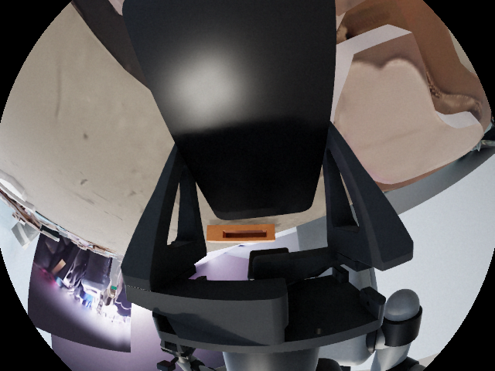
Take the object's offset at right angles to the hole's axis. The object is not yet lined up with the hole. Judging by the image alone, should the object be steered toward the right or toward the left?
Toward the left
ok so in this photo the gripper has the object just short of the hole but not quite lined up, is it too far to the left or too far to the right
too far to the right
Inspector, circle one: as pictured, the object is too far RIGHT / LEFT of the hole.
Right
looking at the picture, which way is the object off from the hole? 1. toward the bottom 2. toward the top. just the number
1
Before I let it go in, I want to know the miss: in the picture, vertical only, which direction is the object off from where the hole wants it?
Down
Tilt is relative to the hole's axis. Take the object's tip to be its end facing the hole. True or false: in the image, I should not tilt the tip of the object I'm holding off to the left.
False
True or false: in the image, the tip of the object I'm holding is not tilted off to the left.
True
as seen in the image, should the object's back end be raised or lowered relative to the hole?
it should be lowered.
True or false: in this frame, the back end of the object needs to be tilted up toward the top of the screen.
False
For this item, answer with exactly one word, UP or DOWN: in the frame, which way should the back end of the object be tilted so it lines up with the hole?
DOWN
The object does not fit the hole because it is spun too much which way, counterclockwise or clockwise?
counterclockwise
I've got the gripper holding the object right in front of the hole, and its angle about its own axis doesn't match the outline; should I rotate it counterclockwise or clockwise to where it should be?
Rotate it 3° clockwise.
